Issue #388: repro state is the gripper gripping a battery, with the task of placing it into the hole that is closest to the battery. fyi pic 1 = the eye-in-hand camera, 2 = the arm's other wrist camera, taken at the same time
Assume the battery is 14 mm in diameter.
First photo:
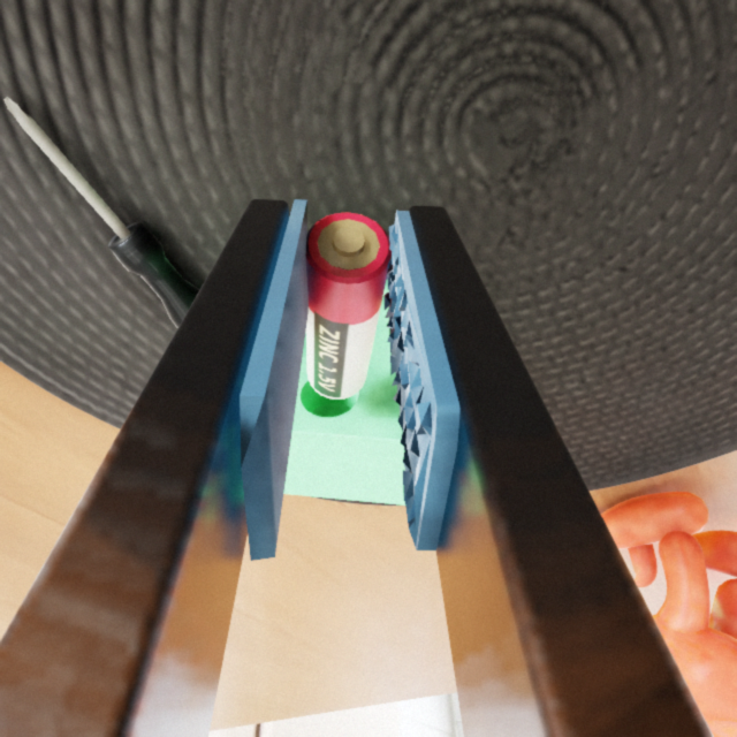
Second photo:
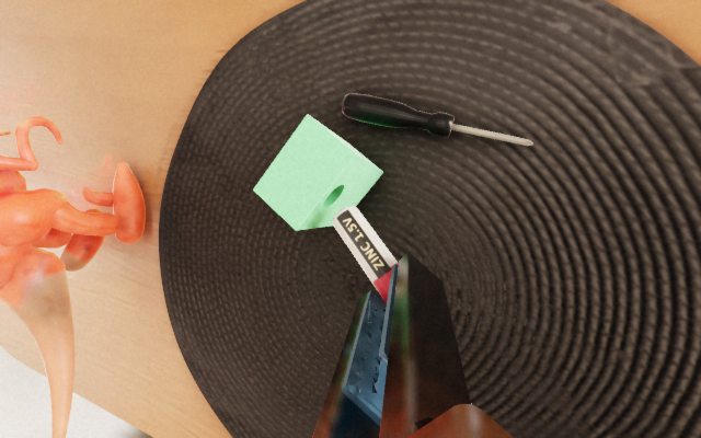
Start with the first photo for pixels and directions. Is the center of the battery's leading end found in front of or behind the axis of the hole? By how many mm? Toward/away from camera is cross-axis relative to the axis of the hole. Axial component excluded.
2.7 mm in front

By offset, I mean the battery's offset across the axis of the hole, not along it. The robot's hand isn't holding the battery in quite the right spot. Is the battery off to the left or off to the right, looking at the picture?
It's off to the right.

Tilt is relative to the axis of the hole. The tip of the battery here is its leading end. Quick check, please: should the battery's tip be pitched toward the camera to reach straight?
Yes

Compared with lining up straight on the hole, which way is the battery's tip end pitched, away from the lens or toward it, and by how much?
Away from the lens, 18°

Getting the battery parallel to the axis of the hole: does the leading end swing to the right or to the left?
Right
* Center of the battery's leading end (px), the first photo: (336, 373)
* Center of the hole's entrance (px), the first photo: (329, 394)
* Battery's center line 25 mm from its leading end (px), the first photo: (341, 321)
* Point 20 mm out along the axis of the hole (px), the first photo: (323, 337)
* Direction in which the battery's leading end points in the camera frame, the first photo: [-0.09, 0.43, 0.90]
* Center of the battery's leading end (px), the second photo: (344, 214)
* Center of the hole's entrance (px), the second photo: (333, 196)
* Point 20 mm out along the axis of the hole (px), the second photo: (364, 223)
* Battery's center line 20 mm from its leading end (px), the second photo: (367, 247)
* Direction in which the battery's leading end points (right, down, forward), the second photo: [-0.52, -0.73, 0.44]
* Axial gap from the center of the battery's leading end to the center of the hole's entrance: 10.2 mm
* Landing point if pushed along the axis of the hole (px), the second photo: (328, 200)
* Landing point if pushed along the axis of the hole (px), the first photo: (339, 401)
